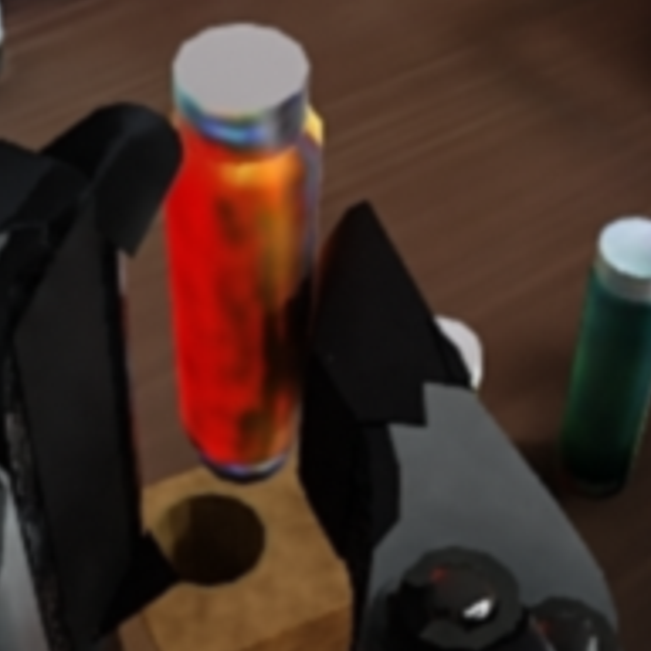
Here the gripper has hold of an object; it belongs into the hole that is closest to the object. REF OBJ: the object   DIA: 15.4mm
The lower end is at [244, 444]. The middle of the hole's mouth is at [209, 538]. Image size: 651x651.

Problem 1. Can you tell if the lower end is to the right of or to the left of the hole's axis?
Right

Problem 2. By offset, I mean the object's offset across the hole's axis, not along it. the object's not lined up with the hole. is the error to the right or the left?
to the right

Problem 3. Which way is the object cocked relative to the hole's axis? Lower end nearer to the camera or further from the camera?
Further
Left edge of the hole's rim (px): [153, 542]
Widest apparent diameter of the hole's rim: 112 px
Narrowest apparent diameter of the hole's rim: 92 px
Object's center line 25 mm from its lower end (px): [243, 326]
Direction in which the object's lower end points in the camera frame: [0.00, 0.62, 0.79]
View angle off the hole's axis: 33°
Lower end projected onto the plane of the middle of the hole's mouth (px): [247, 536]
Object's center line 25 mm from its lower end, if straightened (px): [238, 310]
